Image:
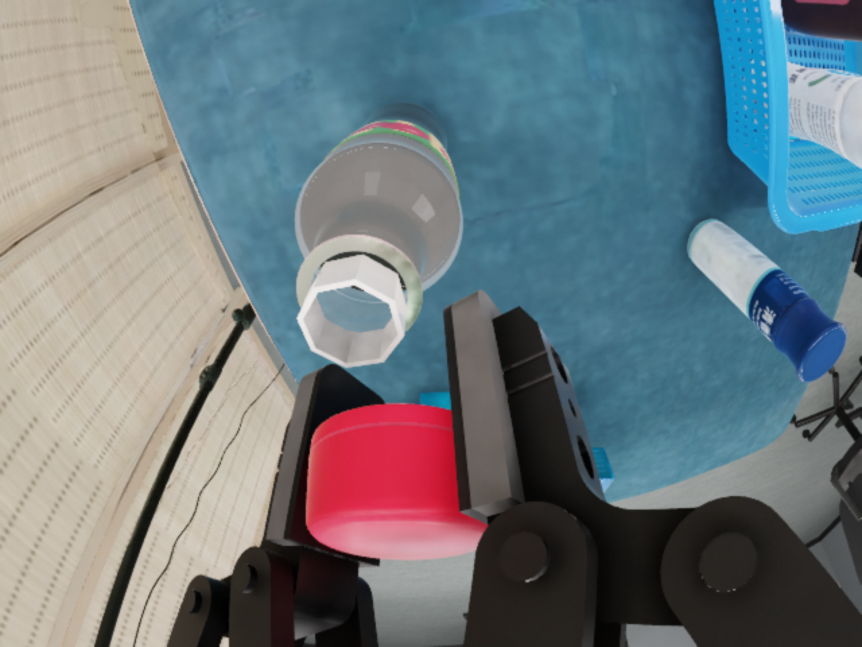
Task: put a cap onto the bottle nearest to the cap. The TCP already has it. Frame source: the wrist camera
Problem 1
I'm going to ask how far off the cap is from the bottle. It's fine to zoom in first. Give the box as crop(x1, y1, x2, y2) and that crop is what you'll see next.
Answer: crop(150, 170, 620, 640)
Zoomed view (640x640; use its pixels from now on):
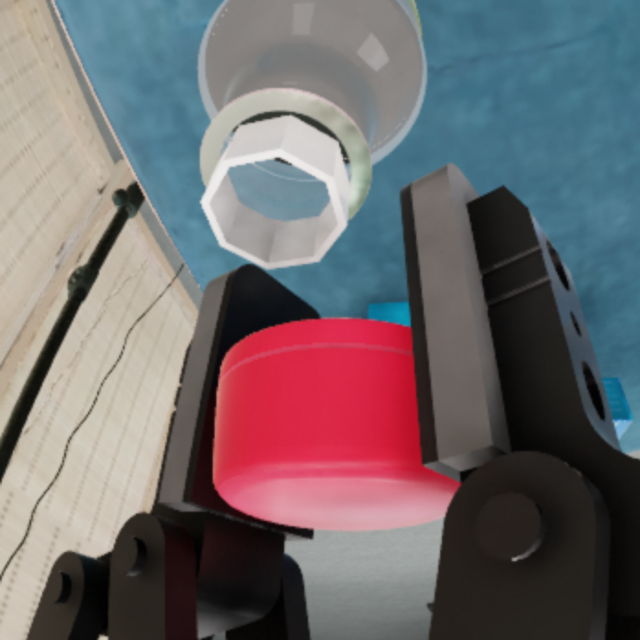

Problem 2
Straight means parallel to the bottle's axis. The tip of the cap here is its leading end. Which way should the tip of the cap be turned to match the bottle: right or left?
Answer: Right

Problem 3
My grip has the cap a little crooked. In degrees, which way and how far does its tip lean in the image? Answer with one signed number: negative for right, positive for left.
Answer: 3°

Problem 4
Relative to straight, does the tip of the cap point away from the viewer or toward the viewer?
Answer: toward

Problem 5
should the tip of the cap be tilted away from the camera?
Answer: yes

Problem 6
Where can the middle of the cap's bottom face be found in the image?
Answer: [346, 383]

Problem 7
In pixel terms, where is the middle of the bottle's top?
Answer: [272, 213]

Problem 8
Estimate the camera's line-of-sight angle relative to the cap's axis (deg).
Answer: 64

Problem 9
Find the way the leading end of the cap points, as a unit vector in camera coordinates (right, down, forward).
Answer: [-0.02, -0.72, 0.69]

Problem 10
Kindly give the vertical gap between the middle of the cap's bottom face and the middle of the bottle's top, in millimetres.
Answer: 34.1

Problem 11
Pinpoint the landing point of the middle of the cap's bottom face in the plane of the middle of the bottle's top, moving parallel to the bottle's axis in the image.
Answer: [355, 219]

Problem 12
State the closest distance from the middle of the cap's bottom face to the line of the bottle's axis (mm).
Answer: 13.9
